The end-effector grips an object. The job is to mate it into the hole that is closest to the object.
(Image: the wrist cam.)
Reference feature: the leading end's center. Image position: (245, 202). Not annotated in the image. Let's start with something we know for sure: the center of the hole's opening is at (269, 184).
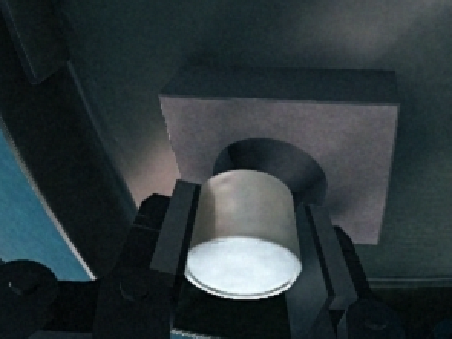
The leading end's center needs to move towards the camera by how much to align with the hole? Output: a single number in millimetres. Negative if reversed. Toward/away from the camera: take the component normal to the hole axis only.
4.5
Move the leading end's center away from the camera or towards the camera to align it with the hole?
Towards
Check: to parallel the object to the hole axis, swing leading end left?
No
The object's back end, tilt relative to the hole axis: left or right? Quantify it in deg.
Right, 12.8 deg
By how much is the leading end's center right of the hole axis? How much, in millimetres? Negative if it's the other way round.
-4.8
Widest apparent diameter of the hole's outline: 117 px
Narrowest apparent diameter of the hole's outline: 82 px
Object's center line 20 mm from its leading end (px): (242, 259)
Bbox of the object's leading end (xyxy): [198, 168, 293, 231]
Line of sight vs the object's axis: 48.2 deg
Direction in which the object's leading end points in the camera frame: [0.06, -0.49, 0.87]
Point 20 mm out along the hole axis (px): (251, 237)
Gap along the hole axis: 5.7 mm
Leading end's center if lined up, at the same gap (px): (264, 198)
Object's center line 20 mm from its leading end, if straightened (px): (224, 257)
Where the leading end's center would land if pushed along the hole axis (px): (250, 189)
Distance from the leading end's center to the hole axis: 6.6 mm
